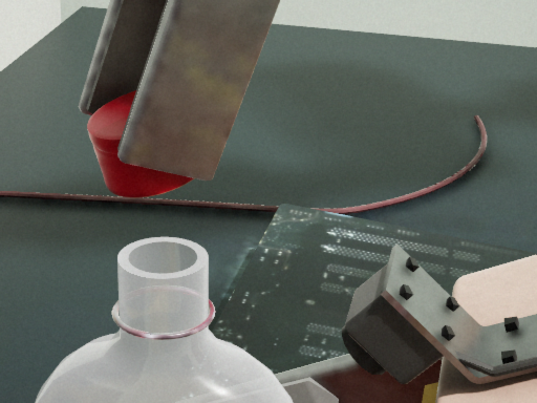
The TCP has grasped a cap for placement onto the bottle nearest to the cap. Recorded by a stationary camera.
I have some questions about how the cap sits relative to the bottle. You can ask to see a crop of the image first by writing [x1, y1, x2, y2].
[60, 80, 290, 310]
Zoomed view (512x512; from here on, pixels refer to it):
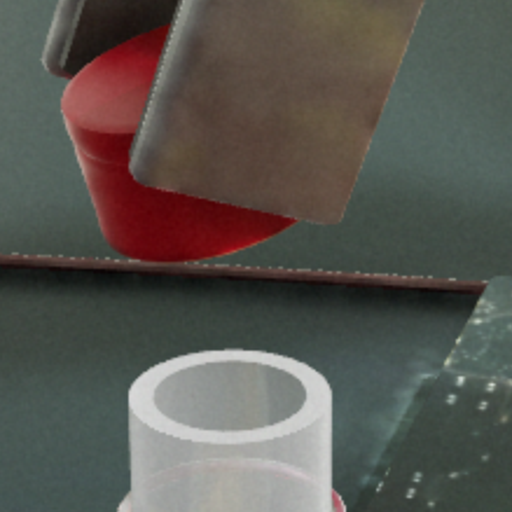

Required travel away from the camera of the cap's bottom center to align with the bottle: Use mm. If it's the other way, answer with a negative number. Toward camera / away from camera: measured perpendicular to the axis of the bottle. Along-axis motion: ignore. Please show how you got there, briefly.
Bottom at [222, 195], bottle at [230, 395]
Gap along the axis ≈ 24.9 mm
Pushed straight on, it lands at [225, 377]
Its miss has a component of 17.7 px away from the camera
Scale that way ≈ 3.69 px/mm
Offset = 17.7 / 3.69 = 4.8 mm
So: -4.8

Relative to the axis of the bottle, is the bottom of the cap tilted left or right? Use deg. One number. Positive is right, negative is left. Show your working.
Bottom at [222, 195]
10 mm back along its center line: [198, 124]
If it were straight, that would be at [221, 118]
The difference has a component of 22.8 px left
At about 8.36 px/mm, that's 22.8 / 8.36 = 2.7 mm
Its upper end leans asin(2.7 / 10) = 16° that way, so its bottom points right
So: 16

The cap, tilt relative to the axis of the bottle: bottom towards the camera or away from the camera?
away

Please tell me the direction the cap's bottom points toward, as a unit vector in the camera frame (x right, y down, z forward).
[0.25, 0.84, 0.49]

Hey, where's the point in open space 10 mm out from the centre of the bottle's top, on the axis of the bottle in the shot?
[229, 322]

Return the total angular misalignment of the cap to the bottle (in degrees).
16°
